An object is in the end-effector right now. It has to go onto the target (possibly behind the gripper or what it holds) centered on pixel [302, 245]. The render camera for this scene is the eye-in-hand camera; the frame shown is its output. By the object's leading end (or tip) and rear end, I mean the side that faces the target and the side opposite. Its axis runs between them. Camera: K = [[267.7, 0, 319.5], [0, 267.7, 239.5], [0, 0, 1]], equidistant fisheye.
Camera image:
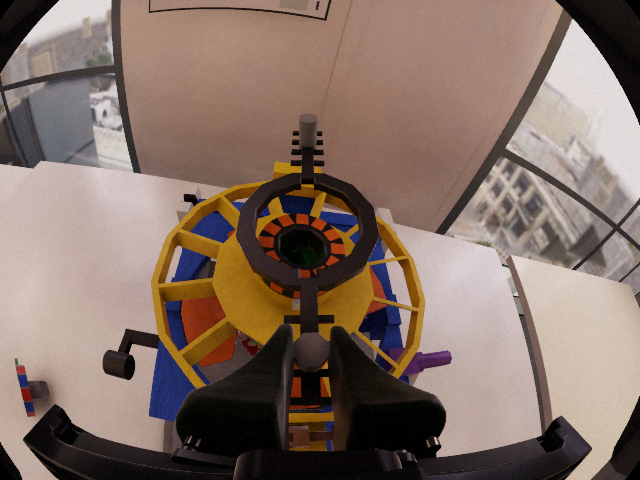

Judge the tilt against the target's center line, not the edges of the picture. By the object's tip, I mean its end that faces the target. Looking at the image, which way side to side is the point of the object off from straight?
Right

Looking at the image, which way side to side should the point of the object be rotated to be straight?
Left

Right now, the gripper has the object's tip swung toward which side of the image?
Right

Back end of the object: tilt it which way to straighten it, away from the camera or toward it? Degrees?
Away from the camera, 8°

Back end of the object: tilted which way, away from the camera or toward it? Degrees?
Toward the camera, 8°

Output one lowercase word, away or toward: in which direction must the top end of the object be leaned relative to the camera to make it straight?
away
